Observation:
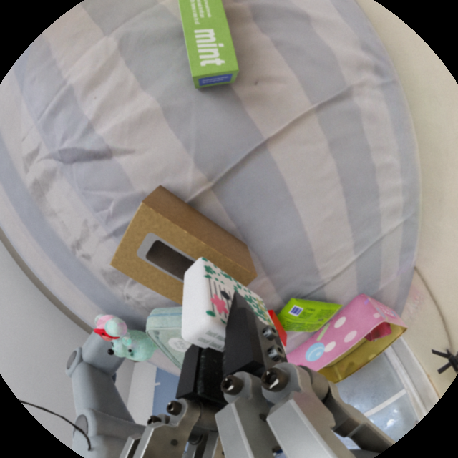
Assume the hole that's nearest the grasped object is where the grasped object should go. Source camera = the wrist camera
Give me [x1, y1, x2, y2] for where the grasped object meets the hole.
[80, 170, 310, 400]
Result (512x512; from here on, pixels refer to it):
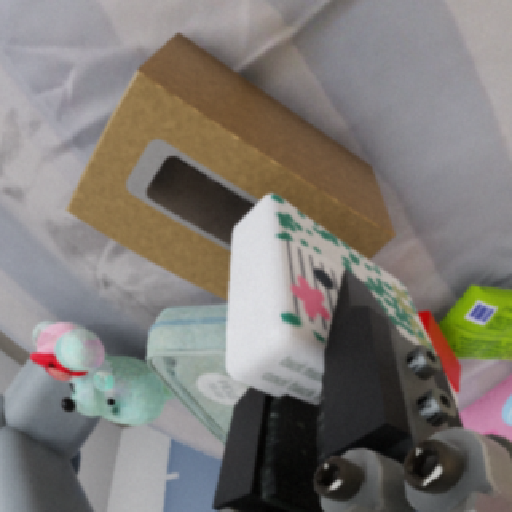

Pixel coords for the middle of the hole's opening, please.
[231, 219]

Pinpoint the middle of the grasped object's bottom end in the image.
[324, 259]

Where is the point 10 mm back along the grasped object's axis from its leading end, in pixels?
[329, 281]

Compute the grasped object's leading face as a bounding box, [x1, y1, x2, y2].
[230, 187, 404, 313]

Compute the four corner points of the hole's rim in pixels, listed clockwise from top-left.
[169, 152], [318, 240], [285, 273], [142, 194]

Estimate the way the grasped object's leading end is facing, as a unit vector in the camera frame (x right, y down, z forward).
[-0.16, -0.35, 0.92]

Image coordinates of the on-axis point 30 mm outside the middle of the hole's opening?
[221, 284]

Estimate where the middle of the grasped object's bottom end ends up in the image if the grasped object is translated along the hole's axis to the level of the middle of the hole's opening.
[319, 216]

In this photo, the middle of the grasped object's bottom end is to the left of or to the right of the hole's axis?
Right

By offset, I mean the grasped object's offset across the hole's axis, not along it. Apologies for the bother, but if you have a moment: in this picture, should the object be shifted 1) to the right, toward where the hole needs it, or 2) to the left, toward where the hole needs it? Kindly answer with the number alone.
2

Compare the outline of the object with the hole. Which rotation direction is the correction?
Counterclockwise

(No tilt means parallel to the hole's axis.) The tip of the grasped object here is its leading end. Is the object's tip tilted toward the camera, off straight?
No.

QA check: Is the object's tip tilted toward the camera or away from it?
The tip is tilted 5° away from the camera.

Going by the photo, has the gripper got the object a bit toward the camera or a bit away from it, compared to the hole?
A bit toward the camera, 3 mm.

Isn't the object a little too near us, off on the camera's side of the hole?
Yes
